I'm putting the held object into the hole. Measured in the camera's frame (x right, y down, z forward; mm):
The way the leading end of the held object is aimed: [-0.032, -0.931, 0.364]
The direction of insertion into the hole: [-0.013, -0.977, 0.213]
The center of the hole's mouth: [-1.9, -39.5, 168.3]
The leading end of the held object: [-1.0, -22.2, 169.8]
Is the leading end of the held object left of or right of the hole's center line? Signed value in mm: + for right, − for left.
0.7

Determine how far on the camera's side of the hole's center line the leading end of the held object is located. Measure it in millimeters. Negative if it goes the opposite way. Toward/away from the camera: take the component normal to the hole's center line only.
-5.2

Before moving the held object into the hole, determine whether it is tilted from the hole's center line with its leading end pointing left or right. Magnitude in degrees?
left, 1 degree

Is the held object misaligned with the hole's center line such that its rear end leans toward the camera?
yes
